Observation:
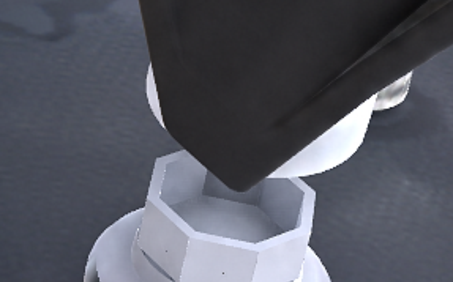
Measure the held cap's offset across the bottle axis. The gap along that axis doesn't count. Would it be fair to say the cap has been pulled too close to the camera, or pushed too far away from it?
pushed
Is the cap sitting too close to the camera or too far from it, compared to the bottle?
Too far
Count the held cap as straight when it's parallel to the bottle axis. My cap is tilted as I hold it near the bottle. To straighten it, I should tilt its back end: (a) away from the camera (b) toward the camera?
a
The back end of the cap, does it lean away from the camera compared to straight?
No
